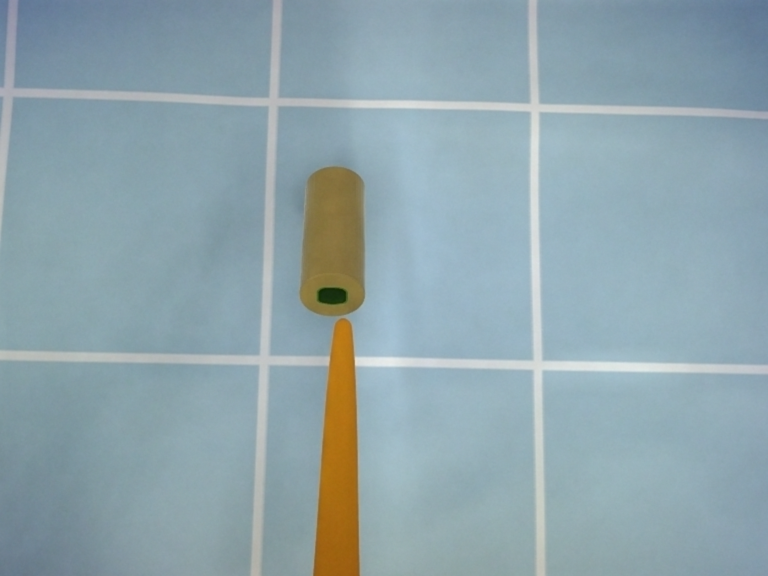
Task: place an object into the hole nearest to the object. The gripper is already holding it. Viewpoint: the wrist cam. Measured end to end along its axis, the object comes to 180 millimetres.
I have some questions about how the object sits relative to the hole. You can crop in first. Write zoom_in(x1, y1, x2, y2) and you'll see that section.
zoom_in(200, 260, 380, 440)
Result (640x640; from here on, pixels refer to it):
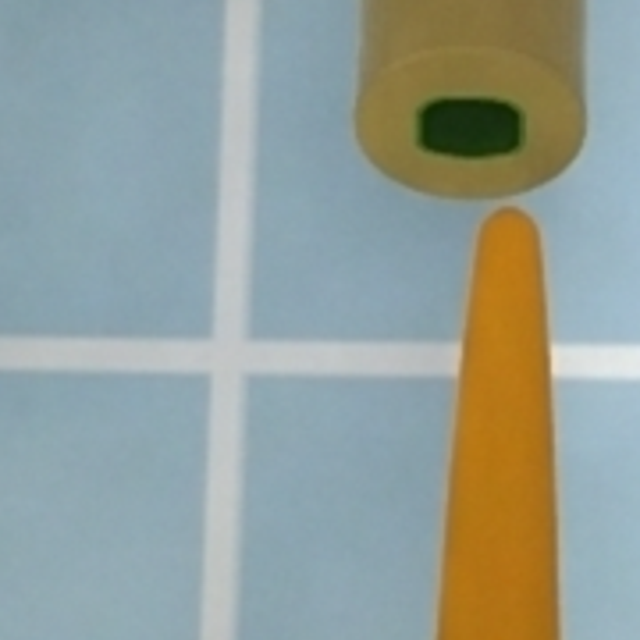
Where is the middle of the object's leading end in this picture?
(509, 211)
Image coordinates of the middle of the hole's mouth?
(470, 129)
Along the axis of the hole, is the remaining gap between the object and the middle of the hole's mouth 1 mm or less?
No
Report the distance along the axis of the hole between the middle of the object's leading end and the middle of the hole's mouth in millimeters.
9 mm
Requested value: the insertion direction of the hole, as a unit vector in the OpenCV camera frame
[-0.01, -0.77, 0.64]
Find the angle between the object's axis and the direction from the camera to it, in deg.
52.8°
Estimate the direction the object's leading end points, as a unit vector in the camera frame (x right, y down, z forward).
[-0.01, -0.77, 0.63]
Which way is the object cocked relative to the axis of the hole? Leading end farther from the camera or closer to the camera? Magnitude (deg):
Closer, 0.8°
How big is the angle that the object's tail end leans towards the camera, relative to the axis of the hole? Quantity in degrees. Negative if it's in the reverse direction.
-0.8
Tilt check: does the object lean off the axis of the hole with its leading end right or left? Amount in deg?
Right, 0.5°
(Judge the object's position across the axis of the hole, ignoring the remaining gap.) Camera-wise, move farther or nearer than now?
Farther
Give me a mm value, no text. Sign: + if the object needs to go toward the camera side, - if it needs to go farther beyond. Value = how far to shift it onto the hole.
-2
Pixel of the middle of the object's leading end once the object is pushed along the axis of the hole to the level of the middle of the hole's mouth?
(511, 110)
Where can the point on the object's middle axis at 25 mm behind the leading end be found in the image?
(500, 536)
